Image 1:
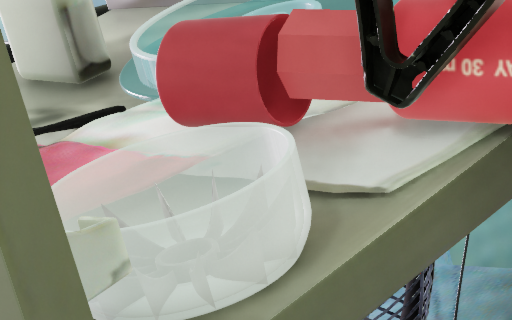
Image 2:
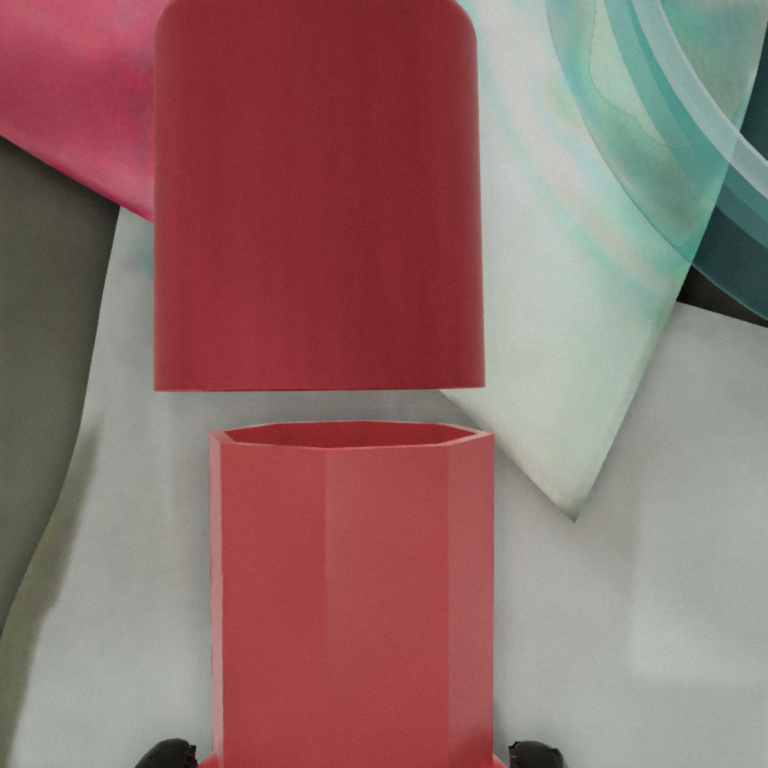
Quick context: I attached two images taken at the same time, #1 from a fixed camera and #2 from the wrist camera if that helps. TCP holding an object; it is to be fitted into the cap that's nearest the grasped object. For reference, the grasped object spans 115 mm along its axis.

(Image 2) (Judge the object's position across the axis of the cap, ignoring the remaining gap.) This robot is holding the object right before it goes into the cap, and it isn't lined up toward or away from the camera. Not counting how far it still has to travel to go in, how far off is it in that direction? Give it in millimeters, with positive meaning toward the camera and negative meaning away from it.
+4 mm
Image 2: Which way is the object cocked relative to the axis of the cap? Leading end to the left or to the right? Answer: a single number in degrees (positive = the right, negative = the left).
1
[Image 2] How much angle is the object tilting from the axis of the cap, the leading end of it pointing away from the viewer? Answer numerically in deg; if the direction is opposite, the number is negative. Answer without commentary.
-3
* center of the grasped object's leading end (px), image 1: (301, 54)
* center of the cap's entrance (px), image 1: (286, 70)
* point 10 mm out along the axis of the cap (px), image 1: (314, 69)
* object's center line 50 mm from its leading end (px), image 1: (450, 58)
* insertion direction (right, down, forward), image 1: [-0.83, 0.00, 0.55]
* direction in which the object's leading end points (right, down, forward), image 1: [-0.84, -0.06, 0.54]
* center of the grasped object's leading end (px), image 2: (349, 432)
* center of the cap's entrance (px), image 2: (321, 389)
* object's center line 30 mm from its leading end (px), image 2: (350, 728)
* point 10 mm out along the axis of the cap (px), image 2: (323, 485)
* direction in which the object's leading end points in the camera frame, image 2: [0.00, -1.00, -0.05]
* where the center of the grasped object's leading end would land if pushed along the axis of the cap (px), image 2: (348, 388)
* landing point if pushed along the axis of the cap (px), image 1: (288, 54)
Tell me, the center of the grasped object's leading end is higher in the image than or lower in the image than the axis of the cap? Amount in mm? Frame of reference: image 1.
higher, 5 mm
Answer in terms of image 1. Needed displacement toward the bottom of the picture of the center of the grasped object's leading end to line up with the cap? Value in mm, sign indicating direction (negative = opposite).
5
